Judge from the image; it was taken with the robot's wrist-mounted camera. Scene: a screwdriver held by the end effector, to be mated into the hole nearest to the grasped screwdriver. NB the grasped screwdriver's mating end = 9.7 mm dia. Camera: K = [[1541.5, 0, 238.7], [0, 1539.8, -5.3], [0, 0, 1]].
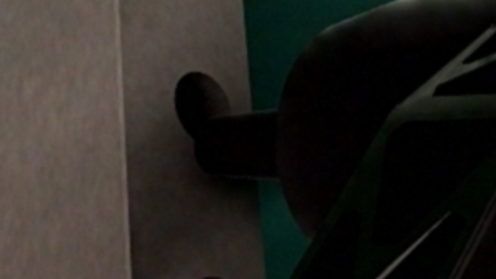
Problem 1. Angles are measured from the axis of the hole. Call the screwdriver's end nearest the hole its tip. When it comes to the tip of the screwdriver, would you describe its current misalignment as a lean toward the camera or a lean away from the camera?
Away
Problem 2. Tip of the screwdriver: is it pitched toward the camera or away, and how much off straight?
Away, 8°
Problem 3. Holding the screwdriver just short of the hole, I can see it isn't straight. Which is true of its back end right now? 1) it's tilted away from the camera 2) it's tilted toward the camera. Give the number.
2
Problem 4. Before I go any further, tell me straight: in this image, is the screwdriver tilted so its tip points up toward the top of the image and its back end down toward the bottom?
Yes
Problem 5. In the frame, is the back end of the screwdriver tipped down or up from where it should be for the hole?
down
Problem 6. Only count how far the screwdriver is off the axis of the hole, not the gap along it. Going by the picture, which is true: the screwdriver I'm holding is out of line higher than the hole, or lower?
lower
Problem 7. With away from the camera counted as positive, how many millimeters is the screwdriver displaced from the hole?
-2 mm
